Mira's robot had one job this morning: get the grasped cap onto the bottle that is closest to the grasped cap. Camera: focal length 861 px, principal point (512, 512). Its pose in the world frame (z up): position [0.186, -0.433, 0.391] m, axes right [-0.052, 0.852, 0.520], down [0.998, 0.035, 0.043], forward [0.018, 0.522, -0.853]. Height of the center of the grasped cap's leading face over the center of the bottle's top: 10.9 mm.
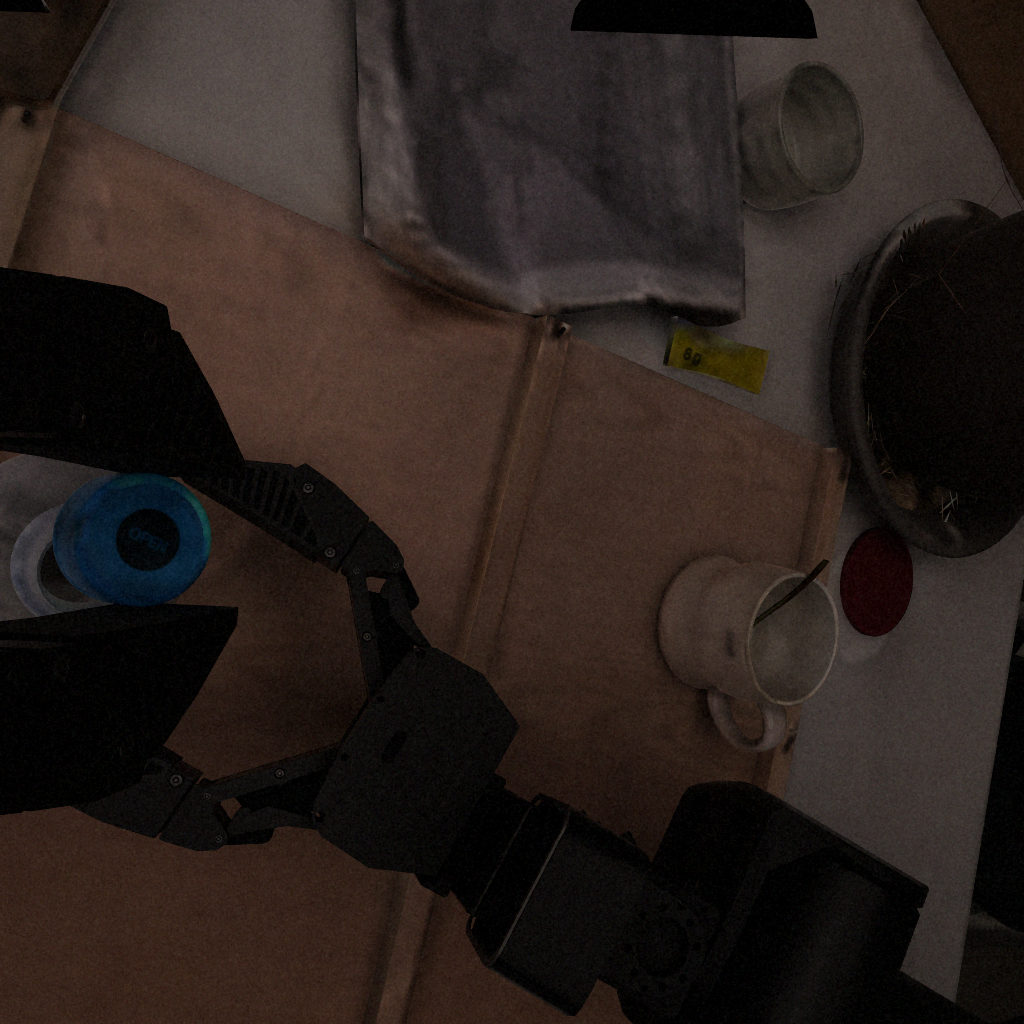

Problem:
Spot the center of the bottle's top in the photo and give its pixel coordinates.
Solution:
(90, 571)

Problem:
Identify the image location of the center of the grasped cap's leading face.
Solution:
(123, 538)

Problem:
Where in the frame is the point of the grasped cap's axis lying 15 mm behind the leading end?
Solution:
(145, 539)

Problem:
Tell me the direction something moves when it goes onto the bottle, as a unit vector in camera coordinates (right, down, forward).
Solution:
[-0.52, -0.04, 0.85]

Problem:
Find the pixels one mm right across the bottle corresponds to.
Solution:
4.5

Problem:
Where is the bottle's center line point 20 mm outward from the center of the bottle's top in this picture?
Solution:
(99, 580)

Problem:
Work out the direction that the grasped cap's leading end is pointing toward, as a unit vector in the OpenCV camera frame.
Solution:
[-0.67, 0.00, 0.74]

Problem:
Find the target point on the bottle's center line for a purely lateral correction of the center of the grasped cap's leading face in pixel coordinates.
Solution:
(94, 576)

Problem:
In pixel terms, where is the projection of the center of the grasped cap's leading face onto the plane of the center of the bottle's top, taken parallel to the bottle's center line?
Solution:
(117, 535)

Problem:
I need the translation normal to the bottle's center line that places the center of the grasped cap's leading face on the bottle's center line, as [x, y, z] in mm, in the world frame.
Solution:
[9.1, -5.7, 0.0]

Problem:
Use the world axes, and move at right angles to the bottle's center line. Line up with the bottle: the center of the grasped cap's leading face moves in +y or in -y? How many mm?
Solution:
-y, 6 mm

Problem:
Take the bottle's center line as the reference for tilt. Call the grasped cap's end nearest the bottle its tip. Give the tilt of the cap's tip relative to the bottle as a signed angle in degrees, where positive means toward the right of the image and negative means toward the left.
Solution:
-11°

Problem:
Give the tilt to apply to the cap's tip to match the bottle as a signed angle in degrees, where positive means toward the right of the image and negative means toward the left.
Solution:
+11°

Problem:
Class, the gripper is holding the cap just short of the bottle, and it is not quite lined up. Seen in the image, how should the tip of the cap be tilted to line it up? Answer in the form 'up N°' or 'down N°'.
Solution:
up 2°

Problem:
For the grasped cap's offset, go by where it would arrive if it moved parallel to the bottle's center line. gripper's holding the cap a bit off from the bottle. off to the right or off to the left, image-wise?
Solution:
to the right

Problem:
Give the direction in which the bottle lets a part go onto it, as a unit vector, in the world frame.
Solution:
[0.00, 0.00, -1.00]

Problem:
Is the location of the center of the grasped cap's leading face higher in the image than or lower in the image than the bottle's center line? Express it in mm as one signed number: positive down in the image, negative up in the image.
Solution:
-9

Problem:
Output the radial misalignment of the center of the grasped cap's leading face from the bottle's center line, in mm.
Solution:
11 mm
